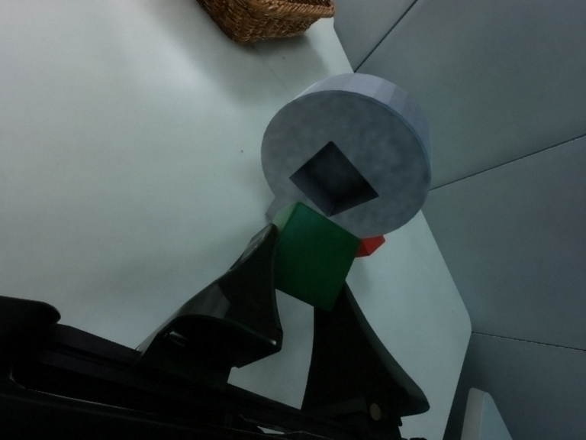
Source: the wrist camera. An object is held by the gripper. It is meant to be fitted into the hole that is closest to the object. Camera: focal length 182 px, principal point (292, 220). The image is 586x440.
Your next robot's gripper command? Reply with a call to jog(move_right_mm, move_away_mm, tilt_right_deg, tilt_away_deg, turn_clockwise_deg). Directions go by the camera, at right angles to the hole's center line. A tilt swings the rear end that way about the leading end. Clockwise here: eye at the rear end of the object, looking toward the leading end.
jog(-3.7, -9.1, -2, -22, 5)
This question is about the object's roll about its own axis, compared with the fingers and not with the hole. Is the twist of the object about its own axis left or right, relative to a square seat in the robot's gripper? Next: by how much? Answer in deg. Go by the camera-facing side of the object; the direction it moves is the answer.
7 degrees left
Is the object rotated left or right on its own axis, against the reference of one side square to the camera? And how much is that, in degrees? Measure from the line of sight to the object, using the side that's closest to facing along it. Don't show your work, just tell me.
21 degrees right
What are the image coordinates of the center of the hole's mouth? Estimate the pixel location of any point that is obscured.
(329, 186)
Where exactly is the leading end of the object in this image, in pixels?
(315, 222)
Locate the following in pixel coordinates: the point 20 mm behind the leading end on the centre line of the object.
(303, 247)
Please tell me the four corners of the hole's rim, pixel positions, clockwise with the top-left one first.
(288, 178), (331, 140), (379, 196), (328, 217)
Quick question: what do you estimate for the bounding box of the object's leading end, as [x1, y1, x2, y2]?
[278, 199, 363, 240]
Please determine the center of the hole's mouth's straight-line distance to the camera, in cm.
14.9 cm
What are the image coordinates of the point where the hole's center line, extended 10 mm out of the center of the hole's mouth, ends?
(325, 194)
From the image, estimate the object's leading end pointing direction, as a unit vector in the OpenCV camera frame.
[0.46, -0.87, 0.20]
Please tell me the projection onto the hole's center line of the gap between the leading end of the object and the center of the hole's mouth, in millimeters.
31.2
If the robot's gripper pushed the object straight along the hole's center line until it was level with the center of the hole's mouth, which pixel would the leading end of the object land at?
(329, 195)
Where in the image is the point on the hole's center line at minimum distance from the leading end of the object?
(314, 213)
